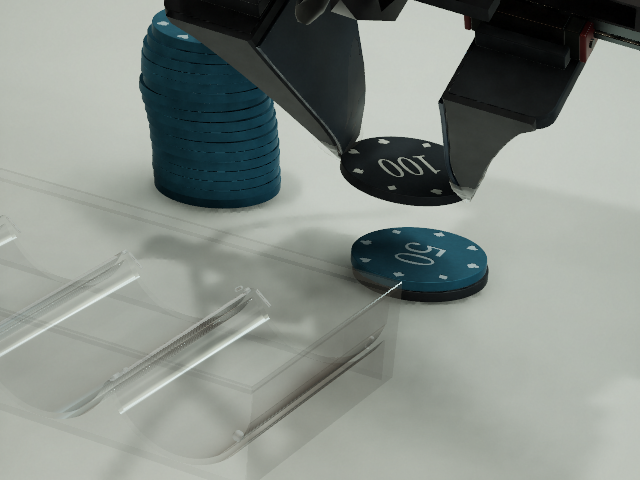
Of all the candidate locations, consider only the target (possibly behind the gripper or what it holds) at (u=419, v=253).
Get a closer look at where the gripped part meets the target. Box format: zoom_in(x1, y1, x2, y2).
zoom_in(180, 20, 500, 340)
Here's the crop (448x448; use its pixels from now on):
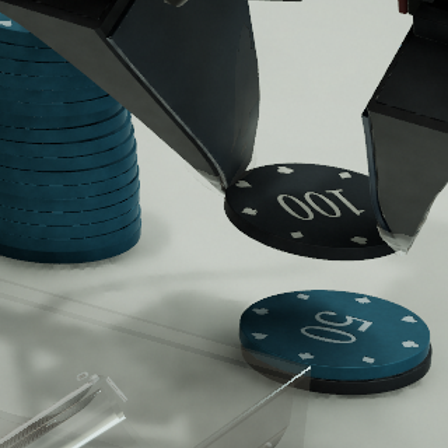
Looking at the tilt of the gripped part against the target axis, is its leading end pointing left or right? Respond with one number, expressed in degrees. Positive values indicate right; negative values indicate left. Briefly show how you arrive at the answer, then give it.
Leading end at [319, 217]
10 mm back along its center line: [326, 172]
If it were straight, that would be at [323, 170]
The difference has a component of 3.5 px right
At about 5.06 px/mm, that's 3.5 / 5.06 = 0.7 mm
Its upper end leans asin(0.7 / 10) = 4° that way, so its leading end points left
Final answer: -4
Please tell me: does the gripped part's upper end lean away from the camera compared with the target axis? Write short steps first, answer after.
If it were straight, the gripped part would be seen about 68° from end-on
It's seen about 65° from end-on
Its upper end leans 68 - 65 = 3° towards the camera, so its leading end points away from the camera
Final answer: no
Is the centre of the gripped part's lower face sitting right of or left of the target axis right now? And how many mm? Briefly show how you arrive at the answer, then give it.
Leading end at [319, 217], target at [335, 327]
Gap along the axis ≈ 23.0 mm
Pushed straight on, it lands at [311, 323]
Its miss has a component of 24.1 px left
Scale that way ≈ 4.97 px/mm
Offset = 24.1 / 4.97 = 4.8 mm
Final answer: left, 4.8 mm
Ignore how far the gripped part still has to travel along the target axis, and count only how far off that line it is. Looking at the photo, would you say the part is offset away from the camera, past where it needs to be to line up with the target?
Yes
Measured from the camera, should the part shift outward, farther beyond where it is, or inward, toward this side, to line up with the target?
Inward
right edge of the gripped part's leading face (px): [415, 231]
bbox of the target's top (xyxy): [239, 289, 429, 367]
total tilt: 5°
